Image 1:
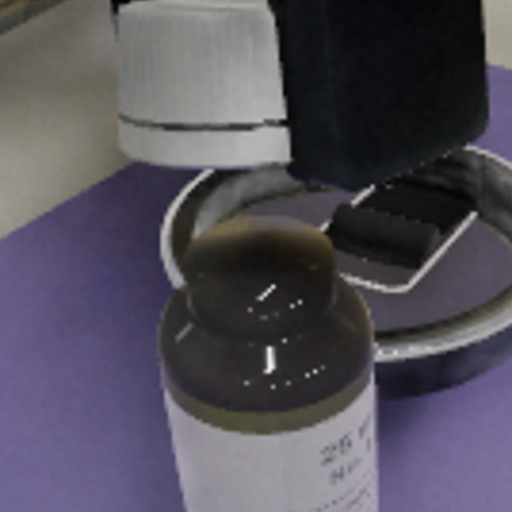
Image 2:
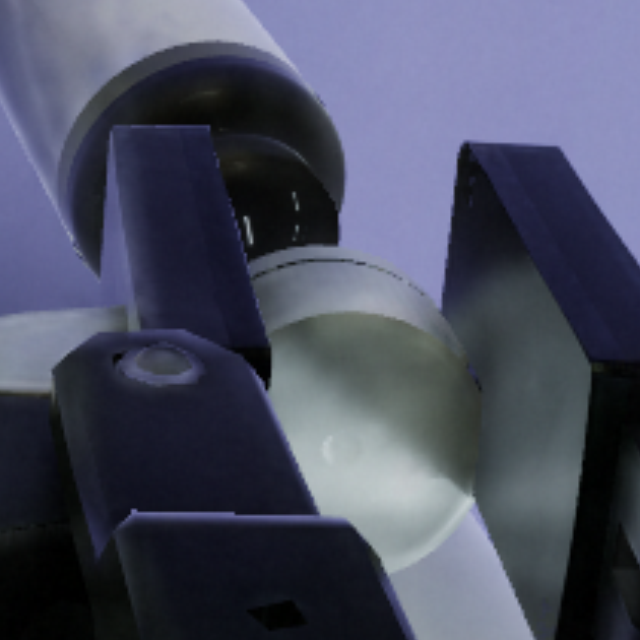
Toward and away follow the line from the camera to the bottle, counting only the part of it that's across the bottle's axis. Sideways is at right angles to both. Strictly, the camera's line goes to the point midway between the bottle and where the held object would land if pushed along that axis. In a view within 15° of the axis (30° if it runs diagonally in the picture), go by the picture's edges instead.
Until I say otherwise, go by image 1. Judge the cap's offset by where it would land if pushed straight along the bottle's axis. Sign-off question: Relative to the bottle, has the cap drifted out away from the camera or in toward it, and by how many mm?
In toward the camera, 3 mm
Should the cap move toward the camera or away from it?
away
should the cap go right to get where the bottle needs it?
yes
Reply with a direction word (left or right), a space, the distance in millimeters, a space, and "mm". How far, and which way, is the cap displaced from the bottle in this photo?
left 2 mm
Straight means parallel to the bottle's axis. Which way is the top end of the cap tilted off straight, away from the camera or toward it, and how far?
Away from the camera, 15.6 degrees
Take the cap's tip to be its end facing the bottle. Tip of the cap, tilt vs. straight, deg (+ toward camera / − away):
15.6°
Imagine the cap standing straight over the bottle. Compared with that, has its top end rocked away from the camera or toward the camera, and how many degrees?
Away from the camera, 15.6 degrees.
